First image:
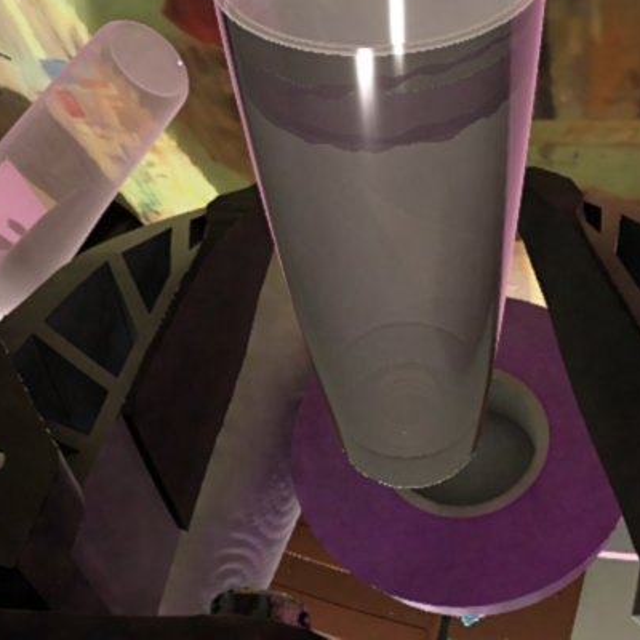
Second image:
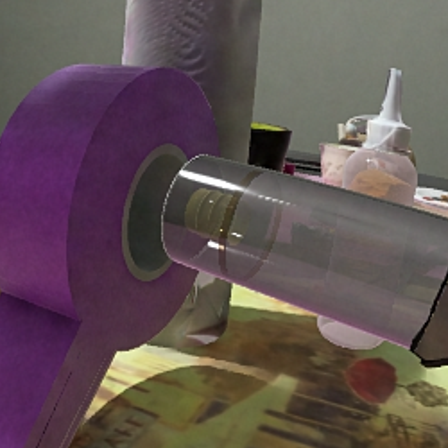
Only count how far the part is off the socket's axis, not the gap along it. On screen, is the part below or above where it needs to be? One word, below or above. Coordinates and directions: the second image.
above
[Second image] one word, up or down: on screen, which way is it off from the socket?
up
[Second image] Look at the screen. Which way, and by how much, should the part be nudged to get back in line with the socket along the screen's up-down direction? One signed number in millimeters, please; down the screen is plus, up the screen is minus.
+4 mm
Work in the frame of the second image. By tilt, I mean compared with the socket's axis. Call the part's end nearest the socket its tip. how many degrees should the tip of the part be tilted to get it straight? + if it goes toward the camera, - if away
+7°
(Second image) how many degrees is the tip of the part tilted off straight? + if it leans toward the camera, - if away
-7°
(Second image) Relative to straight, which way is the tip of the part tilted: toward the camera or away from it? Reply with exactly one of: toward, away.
away
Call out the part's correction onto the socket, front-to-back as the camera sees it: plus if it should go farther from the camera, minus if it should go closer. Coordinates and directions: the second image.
-15 mm
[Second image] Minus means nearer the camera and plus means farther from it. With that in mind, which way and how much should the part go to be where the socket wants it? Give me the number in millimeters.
-15 mm
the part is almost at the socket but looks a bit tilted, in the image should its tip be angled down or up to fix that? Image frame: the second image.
its tip should be angled down.
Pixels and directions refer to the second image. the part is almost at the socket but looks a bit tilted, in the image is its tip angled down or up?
its tip is angled up.
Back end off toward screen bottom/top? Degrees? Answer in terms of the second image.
Toward screen bottom, 4°
